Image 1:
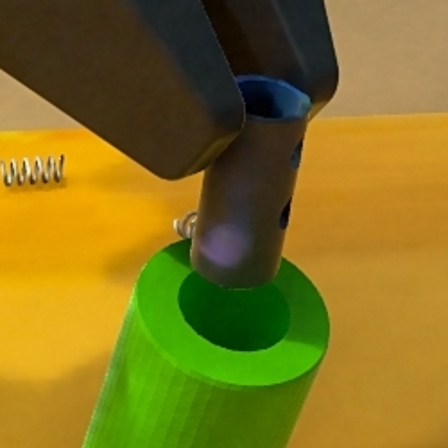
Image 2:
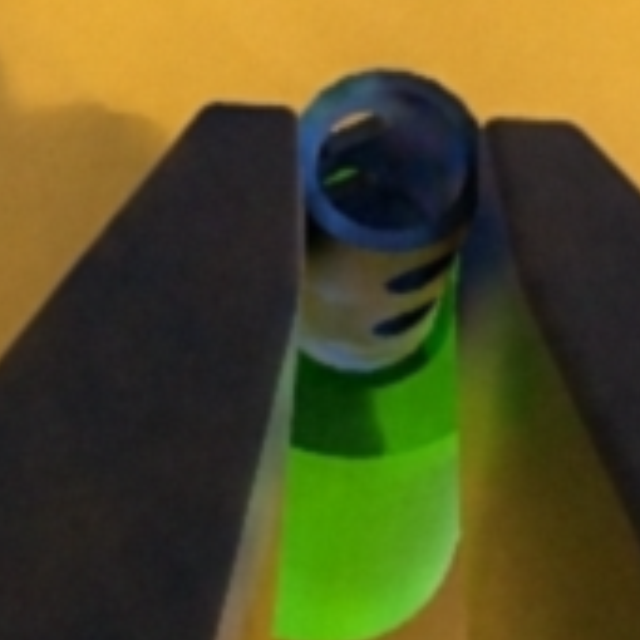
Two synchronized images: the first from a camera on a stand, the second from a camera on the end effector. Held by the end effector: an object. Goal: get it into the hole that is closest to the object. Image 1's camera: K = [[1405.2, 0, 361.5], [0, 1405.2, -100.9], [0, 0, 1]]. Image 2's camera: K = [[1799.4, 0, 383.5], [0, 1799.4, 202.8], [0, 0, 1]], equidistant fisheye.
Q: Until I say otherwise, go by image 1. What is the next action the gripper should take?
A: Swing the object's tail end 8 degrees right and 5 degrees towards the camera, pivoting on its leading end. Shift the object 1.5 mm right and 1.2 mm towards the camera. Then push it straight in.
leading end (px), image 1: (234, 263)
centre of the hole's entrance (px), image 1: (234, 306)
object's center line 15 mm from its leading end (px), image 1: (259, 127)
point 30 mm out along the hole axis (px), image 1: (328, 54)
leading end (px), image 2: (355, 294)
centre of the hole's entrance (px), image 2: (353, 296)
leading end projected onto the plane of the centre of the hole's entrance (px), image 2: (351, 327)
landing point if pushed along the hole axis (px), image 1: (223, 293)
